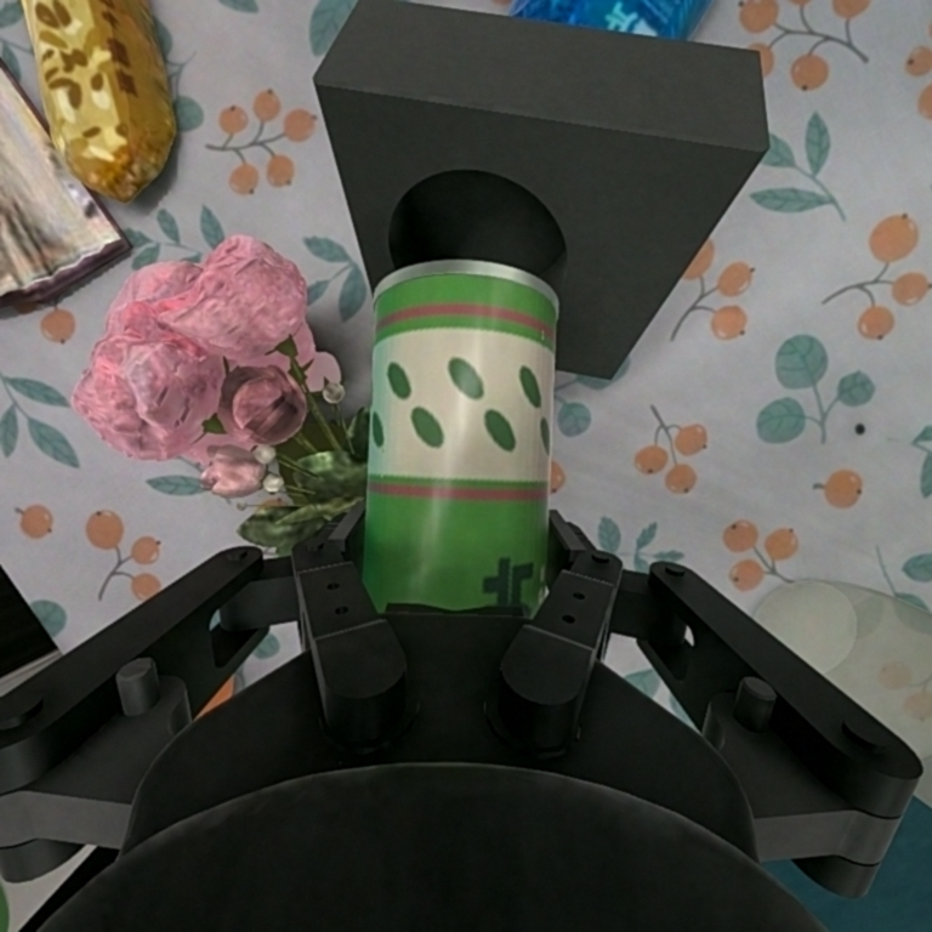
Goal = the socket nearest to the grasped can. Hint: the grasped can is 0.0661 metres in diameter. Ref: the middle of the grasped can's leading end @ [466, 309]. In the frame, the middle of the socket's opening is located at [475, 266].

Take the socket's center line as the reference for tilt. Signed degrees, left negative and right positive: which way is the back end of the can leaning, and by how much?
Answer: +12.1°
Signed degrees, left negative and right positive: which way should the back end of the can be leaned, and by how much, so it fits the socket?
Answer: -12.1°
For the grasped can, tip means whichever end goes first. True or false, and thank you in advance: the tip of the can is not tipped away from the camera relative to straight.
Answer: True
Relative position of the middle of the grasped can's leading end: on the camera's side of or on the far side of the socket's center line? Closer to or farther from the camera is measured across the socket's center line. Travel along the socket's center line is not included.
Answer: Camera's side
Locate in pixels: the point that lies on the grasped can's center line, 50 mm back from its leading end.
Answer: [460, 444]
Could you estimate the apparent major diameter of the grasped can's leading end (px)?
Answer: 184 px
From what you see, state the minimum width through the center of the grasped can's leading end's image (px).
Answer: 80 px
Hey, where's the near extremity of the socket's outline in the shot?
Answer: [499, 175]
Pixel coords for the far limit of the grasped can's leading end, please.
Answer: [453, 339]
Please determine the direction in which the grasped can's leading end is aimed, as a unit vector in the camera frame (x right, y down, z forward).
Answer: [0.04, -1.00, 0.01]
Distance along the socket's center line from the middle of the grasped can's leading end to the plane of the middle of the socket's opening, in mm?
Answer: 23.0 mm
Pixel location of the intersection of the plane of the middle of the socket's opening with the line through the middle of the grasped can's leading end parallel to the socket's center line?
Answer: [478, 263]
